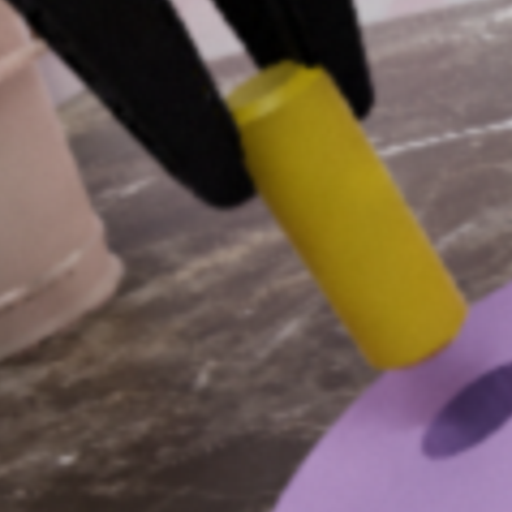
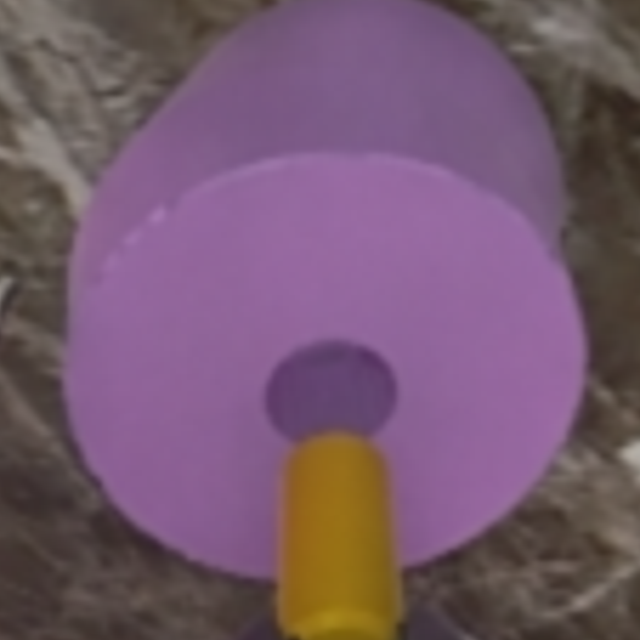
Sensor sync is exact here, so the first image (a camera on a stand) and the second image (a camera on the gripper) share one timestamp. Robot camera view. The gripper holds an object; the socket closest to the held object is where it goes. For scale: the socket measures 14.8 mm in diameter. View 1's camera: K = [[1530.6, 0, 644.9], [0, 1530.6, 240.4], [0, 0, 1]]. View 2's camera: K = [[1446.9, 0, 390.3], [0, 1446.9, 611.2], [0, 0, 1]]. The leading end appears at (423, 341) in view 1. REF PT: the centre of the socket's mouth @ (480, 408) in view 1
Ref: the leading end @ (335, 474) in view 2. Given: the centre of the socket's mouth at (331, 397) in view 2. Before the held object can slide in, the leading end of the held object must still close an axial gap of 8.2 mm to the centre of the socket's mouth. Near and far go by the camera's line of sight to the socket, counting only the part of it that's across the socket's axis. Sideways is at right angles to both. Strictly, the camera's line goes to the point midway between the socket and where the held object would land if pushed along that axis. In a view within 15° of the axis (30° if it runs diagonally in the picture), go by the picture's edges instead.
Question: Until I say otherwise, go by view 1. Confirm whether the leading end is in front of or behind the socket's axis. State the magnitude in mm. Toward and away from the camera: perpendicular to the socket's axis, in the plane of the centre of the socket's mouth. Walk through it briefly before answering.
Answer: View 1: leading end at (423, 341), socket at (480, 408)
View 2: leading end at (335, 474), socket at (331, 397)
Let g be the gap along the axis, d the offset away from view 1's camera, and s the offset to the right in view 1
s ≈ -0.3 mm
In view 1 it looks 9.2 mm out along the axis: 0.93 g + 0.38 d = 9.2
In view 2 it looks 8.3 mm out along the axis: 0.6 g + 0.77 d - 0.23 s = 8.3
Solving: g = 8.1 mm, d = 4.4 mm
Answer: Behind, 4.4 mm

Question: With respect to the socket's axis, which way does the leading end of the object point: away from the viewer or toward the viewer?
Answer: Away

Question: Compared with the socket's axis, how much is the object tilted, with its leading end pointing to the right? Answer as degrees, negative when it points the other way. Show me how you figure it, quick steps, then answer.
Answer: Leading end at (423, 341)
30 mm back along its center line: (273, 101)
If it were straight, that would be at (244, 113)
The difference has a component of 30.3 px to the right
At about 10.38 px/mm, that's 30.3 / 10.38 = 2.9 mm
Its tail end leans asin(2.9 / 30) = 6° that way, so its leading end points to the left
Answer: -6

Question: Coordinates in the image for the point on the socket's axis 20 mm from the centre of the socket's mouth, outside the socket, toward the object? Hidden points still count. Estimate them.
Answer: (365, 262)

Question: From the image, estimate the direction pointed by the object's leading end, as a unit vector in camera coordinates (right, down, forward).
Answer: [0.42, 0.80, 0.42]

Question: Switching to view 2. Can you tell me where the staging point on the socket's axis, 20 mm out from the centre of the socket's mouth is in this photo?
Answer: (351, 516)

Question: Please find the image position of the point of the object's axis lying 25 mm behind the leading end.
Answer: (341, 619)

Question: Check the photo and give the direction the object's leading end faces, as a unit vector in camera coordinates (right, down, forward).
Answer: [-0.05, -0.63, 0.78]

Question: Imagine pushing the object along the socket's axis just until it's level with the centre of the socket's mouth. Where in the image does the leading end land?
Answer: (328, 427)

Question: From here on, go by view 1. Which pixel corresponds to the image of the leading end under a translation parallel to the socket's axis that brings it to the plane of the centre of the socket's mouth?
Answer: (468, 398)

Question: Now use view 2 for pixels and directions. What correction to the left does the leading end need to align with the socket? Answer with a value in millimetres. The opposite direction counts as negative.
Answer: -0.9
